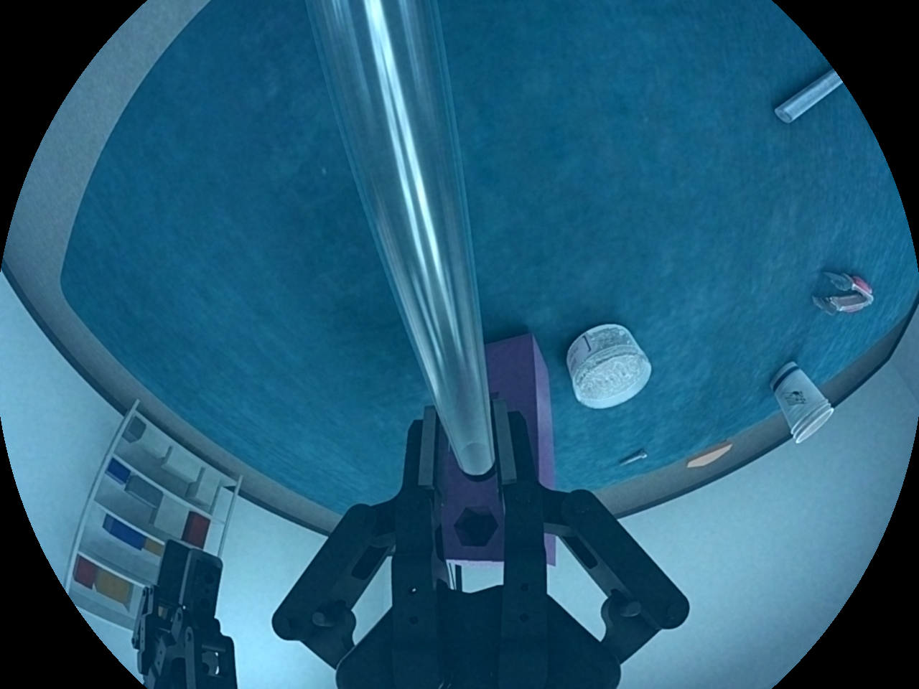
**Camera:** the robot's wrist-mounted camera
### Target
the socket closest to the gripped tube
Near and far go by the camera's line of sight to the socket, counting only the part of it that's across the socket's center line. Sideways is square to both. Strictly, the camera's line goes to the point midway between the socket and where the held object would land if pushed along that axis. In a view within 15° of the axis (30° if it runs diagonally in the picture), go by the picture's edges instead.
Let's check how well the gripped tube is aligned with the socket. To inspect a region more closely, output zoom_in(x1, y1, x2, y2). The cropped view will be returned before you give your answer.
zoom_in(340, 350, 540, 550)
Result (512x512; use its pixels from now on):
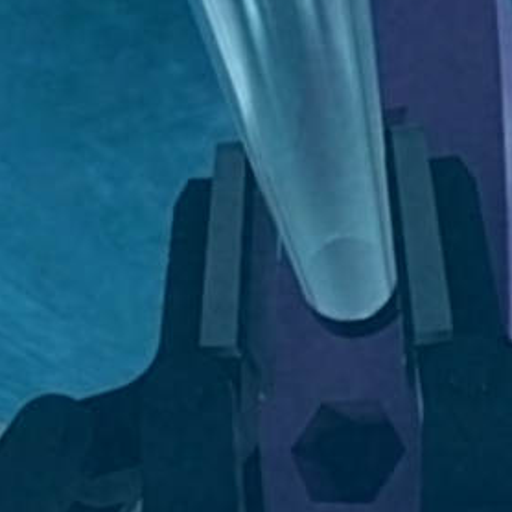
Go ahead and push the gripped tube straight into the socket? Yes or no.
No. Tilt the gripped tube's rear end 10 deg left and 17 deg farther from the camera, pivoting on its leading end. Then push it straight in.
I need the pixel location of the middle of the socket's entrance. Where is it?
(360, 284)
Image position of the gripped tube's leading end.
(348, 276)
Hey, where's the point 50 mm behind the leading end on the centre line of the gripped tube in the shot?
(323, 172)
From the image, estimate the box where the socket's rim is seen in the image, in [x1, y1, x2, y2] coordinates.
[308, 233, 414, 338]
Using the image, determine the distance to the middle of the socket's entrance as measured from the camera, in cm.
18.2 cm
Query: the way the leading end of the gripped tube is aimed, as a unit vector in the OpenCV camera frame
[0.12, 0.63, 0.76]
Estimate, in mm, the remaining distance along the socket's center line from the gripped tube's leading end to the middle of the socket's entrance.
6 mm
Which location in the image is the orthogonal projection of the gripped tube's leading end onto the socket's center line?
(350, 274)
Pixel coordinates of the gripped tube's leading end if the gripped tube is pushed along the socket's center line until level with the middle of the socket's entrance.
(358, 286)
